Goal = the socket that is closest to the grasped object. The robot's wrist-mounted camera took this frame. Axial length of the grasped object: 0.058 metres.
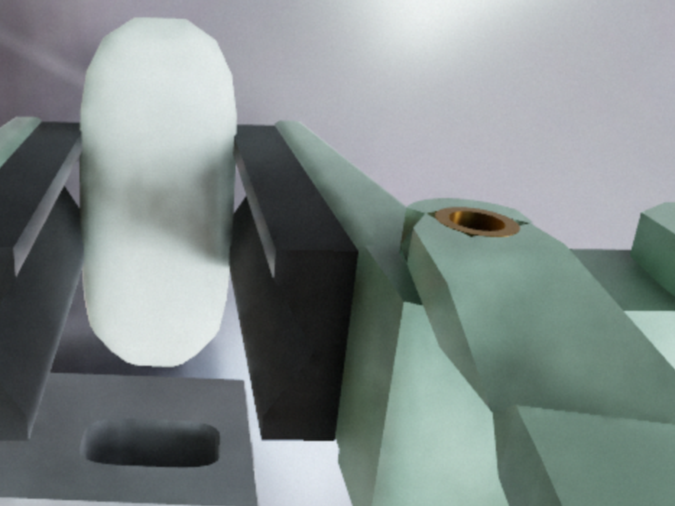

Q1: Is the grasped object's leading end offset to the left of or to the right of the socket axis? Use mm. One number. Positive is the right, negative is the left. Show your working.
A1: Leading end at [154, 361], socket at [151, 441]
Gap along the axis ≈ 17.8 mm
Pushed straight in, it lands at [154, 447]
Its miss has a component of 2.8 px to the right
Scale that way ≈ 5.42 px/mm
Offset = 2.8 / 5.42 = 0.5 mm
Answer: 0.5
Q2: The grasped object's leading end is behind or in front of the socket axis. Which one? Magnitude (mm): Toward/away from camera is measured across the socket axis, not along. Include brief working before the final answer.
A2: Leading end at [154, 361], socket at [151, 441]
Gap along the axis ≈ 17.8 mm
Pushed straight in, it lands at [154, 447]
Its miss has a component of 6.4 px toward the viewer
Scale that way ≈ 3.58 px/mm
Offset = 6.4 / 3.58 = 1.8 mm
Answer: in front, 1.8 mm
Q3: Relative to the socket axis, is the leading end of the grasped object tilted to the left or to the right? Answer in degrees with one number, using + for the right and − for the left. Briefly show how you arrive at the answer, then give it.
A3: Leading end at [154, 361]
50 mm back along its center line: [159, 71]
If it were straight, that would be at [157, 72]
The difference has a component of 2.6 px to the right
At about 6.43 px/mm, that's 2.6 / 6.43 = 0.4 mm
Its back end leans asin(0.4 / 50) = 0° that way
Answer: 0
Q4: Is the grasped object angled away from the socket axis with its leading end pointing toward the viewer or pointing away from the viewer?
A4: toward
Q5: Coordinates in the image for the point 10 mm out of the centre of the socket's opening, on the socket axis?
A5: [151, 394]
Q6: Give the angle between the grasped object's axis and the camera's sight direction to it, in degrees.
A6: 61°
